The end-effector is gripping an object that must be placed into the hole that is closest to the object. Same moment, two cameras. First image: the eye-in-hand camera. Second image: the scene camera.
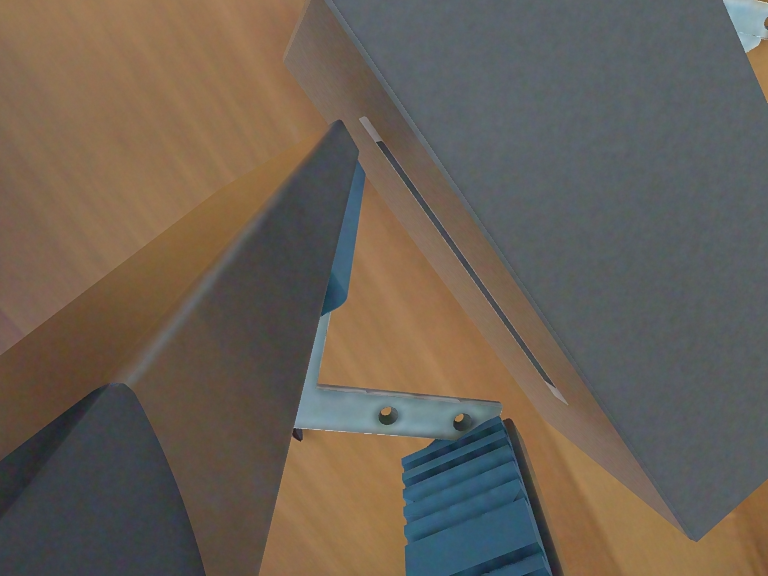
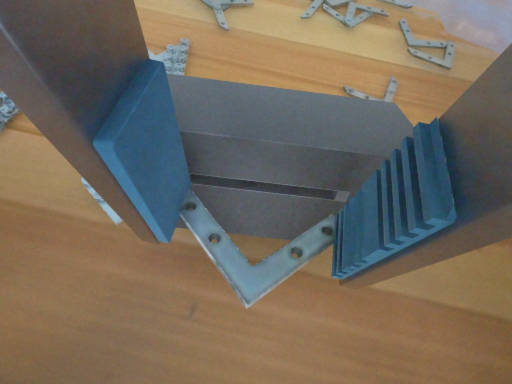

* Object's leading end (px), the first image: (434, 302)
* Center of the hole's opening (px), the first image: (472, 273)
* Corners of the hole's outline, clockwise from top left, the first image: (375, 141), (382, 140), (557, 389), (544, 380)
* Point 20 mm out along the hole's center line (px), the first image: (380, 349)
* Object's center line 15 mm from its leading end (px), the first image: (361, 353)
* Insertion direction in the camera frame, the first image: [0.77, -0.63, 0.07]
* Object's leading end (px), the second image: (261, 202)
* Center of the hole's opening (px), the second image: (262, 187)
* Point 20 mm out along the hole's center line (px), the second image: (260, 230)
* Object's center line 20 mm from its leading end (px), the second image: (254, 254)
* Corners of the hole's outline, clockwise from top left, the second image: (187, 173), (338, 191), (334, 199), (188, 183)
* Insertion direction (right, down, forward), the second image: [0.05, -0.67, 0.74]
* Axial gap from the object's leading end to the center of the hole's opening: 7.9 mm
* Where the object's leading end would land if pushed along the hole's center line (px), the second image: (262, 187)
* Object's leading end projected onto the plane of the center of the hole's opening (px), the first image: (471, 272)
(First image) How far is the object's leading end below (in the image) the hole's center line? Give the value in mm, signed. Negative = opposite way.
-0.3
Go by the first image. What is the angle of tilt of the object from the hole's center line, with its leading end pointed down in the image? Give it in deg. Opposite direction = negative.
+4
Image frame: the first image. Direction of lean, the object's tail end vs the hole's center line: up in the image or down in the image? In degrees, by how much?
4° up
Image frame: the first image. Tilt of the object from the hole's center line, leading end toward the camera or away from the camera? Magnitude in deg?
2° toward
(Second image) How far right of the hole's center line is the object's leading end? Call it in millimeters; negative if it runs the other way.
-0.3
